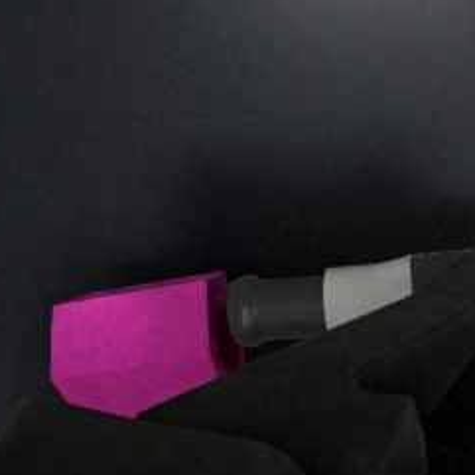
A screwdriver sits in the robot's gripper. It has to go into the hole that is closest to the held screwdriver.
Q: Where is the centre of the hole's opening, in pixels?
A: (227, 337)
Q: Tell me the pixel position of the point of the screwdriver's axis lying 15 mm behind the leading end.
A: (311, 306)
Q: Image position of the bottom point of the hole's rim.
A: (235, 379)
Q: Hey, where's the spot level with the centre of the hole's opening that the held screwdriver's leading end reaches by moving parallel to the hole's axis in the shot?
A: (213, 315)
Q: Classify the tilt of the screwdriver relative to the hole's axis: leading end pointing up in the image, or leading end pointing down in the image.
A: up
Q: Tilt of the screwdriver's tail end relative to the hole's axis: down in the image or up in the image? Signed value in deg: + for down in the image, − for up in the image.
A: +5
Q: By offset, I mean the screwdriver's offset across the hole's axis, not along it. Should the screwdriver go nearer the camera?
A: No
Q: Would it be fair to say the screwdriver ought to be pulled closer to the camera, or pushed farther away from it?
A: pushed
